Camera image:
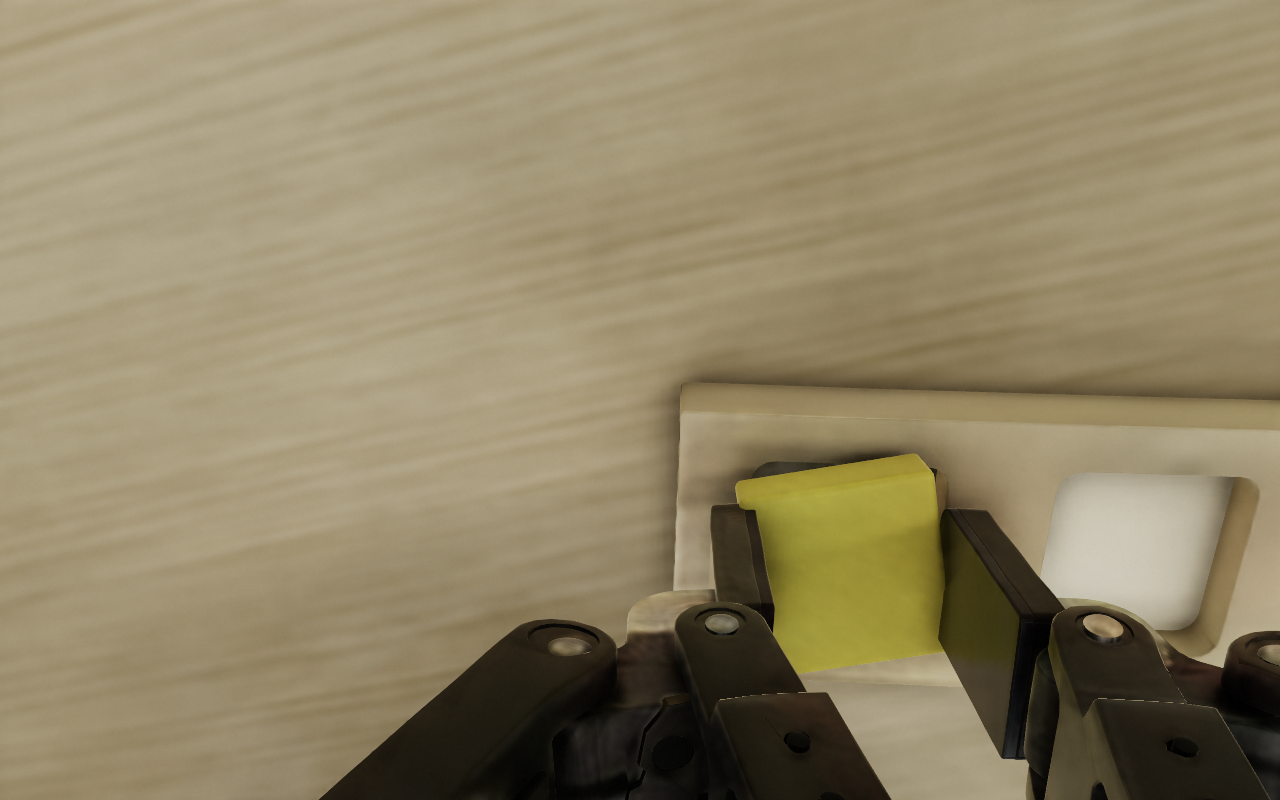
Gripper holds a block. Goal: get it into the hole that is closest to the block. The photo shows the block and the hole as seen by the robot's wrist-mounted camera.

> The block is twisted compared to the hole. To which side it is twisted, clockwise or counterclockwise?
Counterclockwise

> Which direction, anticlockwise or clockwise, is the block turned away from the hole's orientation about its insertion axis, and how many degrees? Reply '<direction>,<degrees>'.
anticlockwise,11.2

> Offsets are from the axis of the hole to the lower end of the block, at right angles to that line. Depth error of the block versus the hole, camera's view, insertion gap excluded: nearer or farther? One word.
nearer

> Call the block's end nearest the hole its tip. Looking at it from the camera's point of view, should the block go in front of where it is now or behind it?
behind

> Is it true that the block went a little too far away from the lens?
No

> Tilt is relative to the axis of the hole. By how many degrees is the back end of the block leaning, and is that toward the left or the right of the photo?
4.3°, toward the right.

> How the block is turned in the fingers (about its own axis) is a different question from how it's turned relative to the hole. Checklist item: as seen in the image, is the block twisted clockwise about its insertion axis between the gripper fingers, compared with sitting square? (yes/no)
No

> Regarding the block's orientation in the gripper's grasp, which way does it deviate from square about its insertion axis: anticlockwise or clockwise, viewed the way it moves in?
Anticlockwise

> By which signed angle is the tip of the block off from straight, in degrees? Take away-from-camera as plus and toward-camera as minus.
+8.1°
